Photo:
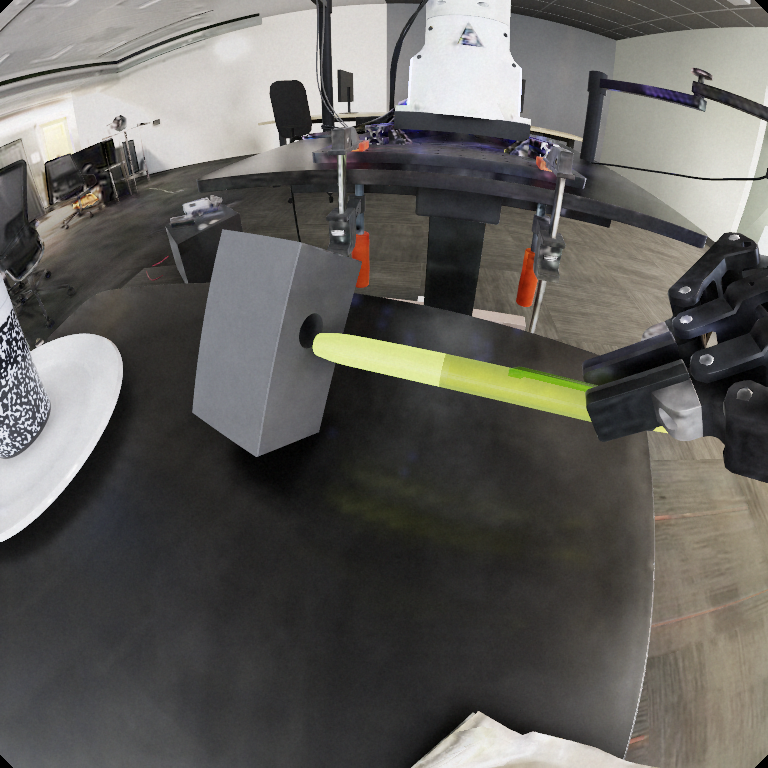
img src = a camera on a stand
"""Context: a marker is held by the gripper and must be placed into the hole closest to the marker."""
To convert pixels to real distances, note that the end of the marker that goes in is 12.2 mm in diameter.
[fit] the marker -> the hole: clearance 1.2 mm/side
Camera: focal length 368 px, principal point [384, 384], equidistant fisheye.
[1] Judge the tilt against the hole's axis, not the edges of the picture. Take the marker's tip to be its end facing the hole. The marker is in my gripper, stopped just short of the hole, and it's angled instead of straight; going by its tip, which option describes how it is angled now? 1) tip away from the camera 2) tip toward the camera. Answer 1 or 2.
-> 2
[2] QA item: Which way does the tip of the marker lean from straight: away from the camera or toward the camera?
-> The tip leans 9° toward the camera.
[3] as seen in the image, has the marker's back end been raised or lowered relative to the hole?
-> it's been raised.
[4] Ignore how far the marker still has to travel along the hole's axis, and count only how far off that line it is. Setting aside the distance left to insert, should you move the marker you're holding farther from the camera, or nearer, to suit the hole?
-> Nearer
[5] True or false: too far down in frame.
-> True
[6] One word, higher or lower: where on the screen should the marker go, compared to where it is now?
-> higher
